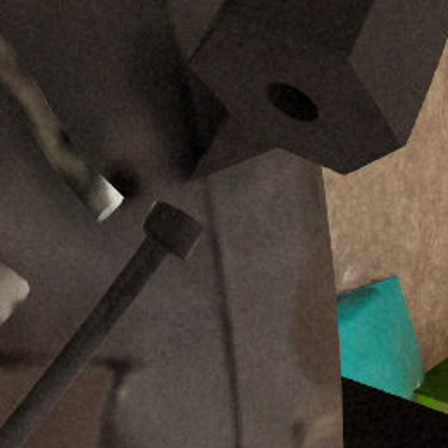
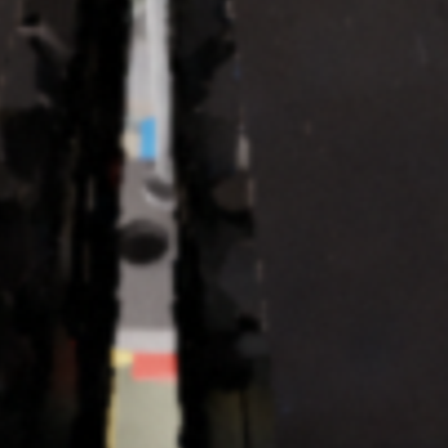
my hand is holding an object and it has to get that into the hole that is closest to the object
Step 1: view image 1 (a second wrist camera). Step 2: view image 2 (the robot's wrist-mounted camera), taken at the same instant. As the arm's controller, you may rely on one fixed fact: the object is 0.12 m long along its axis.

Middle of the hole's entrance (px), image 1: (291, 102)
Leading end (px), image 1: (181, 213)
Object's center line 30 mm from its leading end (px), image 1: (45, 400)
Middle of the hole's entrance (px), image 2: (141, 242)
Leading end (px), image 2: (172, 188)
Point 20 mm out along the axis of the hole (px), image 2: (134, 212)
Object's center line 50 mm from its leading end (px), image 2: (159, 22)
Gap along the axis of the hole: 23.4 mm
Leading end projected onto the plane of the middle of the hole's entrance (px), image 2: (176, 226)
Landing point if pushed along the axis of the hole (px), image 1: (257, 78)
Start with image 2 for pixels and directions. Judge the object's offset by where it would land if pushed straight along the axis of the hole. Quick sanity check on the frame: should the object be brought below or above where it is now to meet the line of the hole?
Below
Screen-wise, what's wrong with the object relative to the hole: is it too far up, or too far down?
It's too far up on the screen.
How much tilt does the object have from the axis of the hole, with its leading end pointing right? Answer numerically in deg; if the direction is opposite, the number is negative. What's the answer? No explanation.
-0.2
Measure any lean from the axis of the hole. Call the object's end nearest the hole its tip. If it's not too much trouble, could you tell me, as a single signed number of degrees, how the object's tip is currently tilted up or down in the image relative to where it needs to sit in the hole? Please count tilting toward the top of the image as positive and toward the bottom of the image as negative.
-6.7°
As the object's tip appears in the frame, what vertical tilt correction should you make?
Tip tilted up
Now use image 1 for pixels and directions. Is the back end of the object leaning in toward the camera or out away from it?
away
